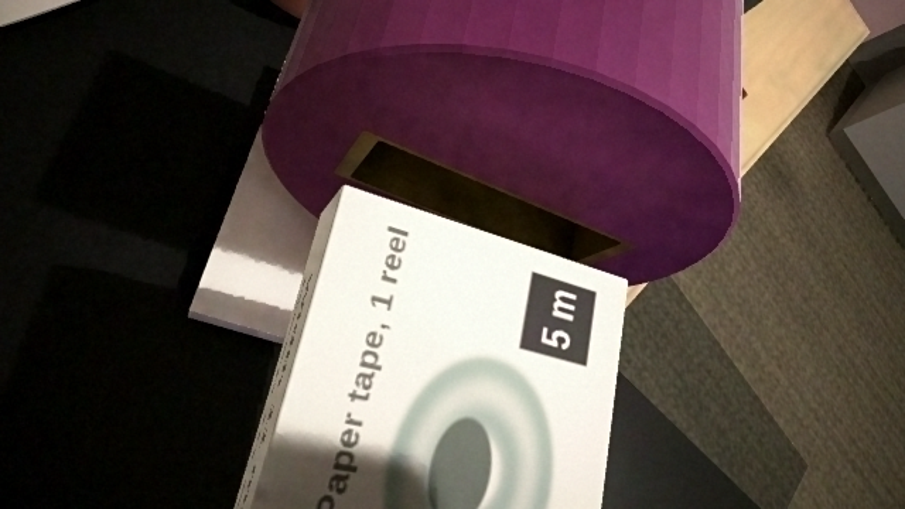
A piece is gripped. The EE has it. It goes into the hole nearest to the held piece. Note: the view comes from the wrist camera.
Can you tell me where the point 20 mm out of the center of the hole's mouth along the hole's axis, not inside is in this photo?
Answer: x=467, y=312
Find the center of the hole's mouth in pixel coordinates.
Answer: x=487, y=210
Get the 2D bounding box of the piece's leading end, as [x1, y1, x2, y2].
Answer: [321, 178, 629, 293]
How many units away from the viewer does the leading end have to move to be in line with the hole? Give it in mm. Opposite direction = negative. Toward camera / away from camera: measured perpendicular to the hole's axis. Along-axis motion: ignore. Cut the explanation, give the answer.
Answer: 10.0
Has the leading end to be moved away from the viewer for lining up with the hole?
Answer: Yes
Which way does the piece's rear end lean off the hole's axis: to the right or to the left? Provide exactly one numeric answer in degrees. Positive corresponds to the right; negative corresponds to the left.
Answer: -0.1
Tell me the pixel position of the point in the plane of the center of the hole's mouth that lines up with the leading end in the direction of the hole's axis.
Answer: x=489, y=183
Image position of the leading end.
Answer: x=477, y=244
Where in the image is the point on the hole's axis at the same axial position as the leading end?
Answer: x=476, y=267
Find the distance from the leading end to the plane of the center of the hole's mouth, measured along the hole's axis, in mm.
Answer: 11.4 mm
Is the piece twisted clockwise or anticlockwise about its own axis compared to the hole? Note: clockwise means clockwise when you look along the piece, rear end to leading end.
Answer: Anticlockwise
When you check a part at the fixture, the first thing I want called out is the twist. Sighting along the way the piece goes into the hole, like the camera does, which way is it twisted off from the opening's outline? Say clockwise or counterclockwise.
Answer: counterclockwise
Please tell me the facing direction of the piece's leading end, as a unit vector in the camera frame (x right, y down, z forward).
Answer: [0.20, -0.93, 0.30]
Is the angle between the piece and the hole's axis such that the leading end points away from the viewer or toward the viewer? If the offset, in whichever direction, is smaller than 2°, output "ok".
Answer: Toward
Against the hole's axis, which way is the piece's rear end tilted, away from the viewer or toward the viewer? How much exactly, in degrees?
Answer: Away, 4.1°
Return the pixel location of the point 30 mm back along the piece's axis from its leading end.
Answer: x=439, y=434
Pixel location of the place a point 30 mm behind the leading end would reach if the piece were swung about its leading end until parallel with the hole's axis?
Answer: x=439, y=434
